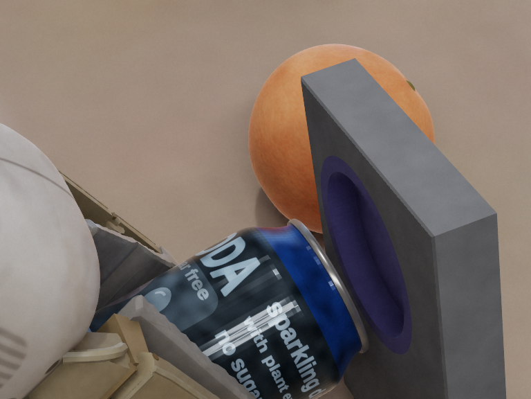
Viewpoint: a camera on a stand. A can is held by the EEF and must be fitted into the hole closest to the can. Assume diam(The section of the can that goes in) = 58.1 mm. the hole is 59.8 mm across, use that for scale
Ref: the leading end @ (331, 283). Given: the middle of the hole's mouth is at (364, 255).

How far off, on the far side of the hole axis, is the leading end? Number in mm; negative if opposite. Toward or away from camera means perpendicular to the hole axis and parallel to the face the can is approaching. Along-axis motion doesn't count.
35
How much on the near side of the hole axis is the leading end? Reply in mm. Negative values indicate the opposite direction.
-35
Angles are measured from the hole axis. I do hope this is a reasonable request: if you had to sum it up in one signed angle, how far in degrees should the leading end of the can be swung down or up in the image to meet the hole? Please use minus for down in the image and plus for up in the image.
-9°
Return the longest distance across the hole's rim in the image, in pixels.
177 px
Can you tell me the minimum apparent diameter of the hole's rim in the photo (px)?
47 px
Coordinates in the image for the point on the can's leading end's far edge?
(321, 285)
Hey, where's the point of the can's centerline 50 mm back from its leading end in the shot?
(210, 351)
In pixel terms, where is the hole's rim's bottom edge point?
(395, 338)
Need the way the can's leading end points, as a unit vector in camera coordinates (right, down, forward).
[0.87, -0.48, 0.13]
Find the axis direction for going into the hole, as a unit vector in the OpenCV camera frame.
[0.92, -0.33, 0.22]
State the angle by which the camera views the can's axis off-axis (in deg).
82 deg
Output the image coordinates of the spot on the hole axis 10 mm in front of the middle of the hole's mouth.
(337, 265)
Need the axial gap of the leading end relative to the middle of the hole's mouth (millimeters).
5 mm
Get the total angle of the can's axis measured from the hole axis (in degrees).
10 deg
